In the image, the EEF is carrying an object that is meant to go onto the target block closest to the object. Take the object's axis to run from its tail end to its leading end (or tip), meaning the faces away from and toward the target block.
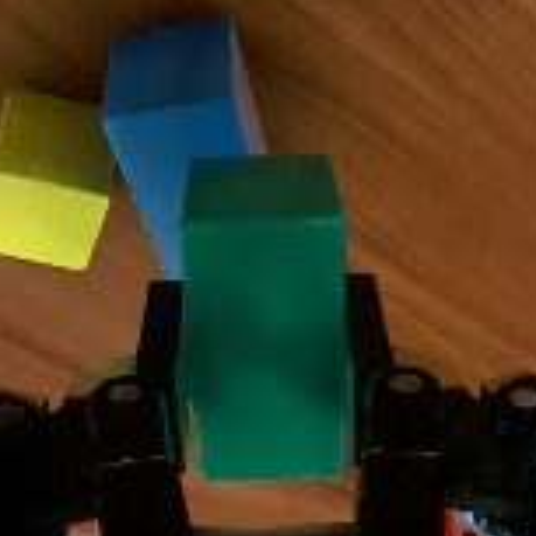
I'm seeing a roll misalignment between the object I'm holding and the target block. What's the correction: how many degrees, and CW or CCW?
10° CCW

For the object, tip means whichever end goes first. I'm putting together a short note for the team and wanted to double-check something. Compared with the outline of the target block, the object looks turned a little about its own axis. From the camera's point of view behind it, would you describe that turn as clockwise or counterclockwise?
Clockwise

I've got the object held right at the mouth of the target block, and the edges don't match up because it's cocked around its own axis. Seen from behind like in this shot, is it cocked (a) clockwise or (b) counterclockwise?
a

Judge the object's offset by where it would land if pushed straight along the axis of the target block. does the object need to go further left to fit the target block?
yes

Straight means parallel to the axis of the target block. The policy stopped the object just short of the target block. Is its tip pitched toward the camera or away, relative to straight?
Its tip is pitched away from the camera.

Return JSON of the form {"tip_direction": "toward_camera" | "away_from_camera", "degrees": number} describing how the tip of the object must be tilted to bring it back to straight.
{"tip_direction": "toward_camera", "degrees": 23}

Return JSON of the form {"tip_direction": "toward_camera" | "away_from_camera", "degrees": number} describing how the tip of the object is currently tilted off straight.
{"tip_direction": "away_from_camera", "degrees": 23}
